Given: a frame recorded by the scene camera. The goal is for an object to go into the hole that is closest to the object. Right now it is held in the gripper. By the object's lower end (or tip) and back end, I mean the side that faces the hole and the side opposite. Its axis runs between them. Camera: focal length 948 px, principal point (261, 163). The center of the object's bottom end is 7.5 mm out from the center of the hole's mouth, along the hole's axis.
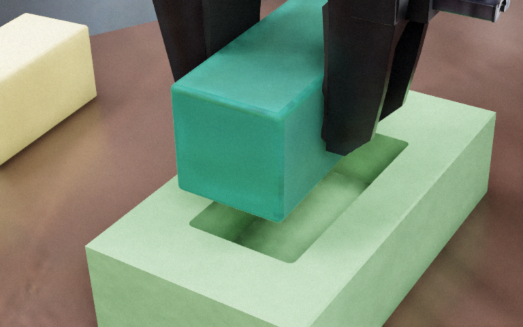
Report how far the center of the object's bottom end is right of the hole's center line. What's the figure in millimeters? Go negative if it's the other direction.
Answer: -3.9

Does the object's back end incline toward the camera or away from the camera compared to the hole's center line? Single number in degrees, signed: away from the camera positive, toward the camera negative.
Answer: -1

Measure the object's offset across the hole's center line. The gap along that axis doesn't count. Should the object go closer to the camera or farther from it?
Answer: Closer

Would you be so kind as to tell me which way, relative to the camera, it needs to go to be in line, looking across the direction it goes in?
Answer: Toward the camera

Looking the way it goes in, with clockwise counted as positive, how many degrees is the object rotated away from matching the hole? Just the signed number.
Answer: -2

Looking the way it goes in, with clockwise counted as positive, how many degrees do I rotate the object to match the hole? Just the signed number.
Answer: +2

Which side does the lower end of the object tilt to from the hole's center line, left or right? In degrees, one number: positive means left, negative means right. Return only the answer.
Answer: 1

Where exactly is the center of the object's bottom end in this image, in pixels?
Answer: (289, 147)

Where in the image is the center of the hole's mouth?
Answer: (304, 181)

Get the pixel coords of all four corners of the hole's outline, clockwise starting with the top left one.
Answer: (185, 224), (314, 115), (410, 142), (292, 264)

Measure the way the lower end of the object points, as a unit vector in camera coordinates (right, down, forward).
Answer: [0.01, 0.84, 0.55]

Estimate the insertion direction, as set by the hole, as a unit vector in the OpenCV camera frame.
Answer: [0.03, 0.84, 0.54]

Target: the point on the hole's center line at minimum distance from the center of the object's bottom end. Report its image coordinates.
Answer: (304, 156)

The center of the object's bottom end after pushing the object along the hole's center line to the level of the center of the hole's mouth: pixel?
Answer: (289, 172)
